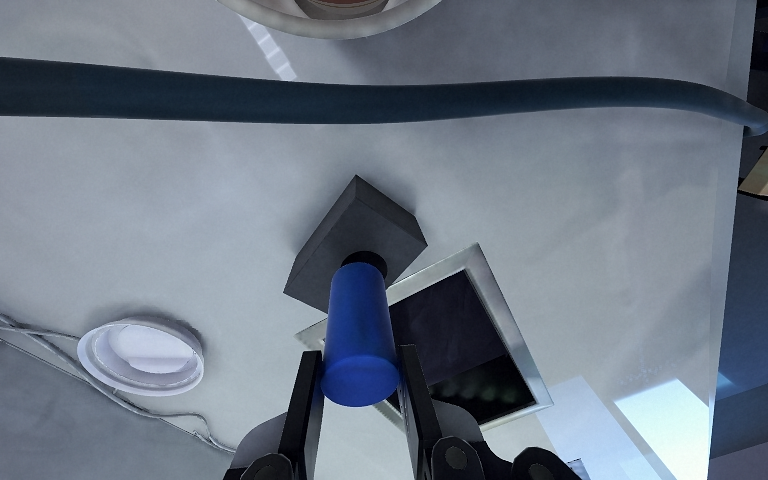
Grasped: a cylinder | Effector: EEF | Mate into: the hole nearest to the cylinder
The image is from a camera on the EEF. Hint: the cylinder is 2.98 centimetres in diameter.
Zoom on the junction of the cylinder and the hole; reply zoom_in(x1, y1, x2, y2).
zoom_in(220, 200, 500, 480)
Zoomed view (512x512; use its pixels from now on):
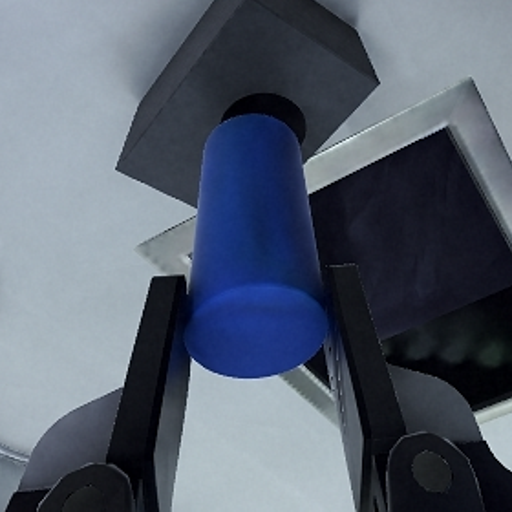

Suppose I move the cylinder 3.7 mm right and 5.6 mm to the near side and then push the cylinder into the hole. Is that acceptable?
No. That move goes the wrong way. Shift the cylinder 3.7 mm right and 5.6 mm to the far side. Then push it straight in.
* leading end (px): (252, 153)
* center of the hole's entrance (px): (263, 130)
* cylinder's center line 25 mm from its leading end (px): (254, 210)
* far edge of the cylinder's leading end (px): (253, 191)
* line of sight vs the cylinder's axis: 36°
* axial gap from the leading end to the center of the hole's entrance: 20.2 mm
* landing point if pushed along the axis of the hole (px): (252, 117)
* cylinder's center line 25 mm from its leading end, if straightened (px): (252, 212)
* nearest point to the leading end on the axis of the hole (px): (264, 167)
